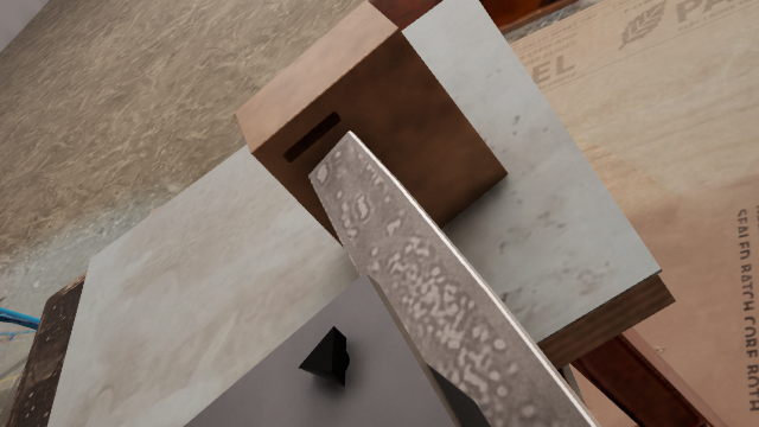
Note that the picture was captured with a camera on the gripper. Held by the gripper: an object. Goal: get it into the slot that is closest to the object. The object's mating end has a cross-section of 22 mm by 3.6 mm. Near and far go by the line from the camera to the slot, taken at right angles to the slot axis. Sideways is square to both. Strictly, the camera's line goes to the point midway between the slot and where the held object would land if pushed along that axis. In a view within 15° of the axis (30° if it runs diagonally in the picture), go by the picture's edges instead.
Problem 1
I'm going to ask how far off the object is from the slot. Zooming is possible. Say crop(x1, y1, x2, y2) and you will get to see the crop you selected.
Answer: crop(190, 30, 490, 330)
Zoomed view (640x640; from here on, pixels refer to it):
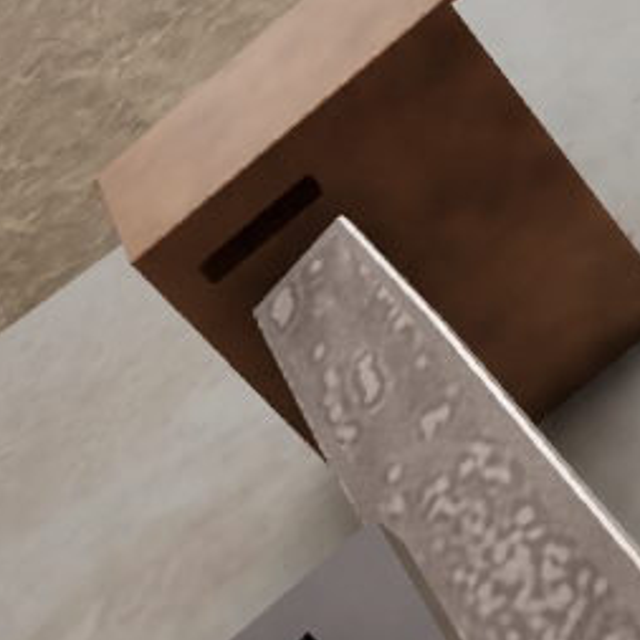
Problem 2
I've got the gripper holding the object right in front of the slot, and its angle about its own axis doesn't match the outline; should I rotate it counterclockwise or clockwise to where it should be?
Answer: Rotate it 10° clockwise.
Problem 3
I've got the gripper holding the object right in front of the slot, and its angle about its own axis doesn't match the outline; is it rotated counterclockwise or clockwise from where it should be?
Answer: It's rotated 10° counterclockwise from where it should be.
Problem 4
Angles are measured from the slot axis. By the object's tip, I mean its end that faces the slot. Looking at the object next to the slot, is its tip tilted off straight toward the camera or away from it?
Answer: Its tip is tilted off toward the camera.
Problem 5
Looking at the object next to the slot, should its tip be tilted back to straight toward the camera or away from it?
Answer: Its tip should be tilted back away from the camera.
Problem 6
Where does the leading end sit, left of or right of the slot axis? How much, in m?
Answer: 0.0024 m right
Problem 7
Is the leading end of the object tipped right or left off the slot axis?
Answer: Left
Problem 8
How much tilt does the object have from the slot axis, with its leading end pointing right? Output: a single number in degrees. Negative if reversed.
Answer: -3
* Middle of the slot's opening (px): (260, 229)
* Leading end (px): (301, 268)
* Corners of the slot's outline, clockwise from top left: (195, 267), (308, 172), (325, 191), (213, 286)
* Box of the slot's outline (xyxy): [195, 172, 325, 286]
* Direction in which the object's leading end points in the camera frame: [-0.41, -0.57, 0.71]
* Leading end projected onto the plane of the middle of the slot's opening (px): (273, 220)
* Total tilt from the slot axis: 13 degrees
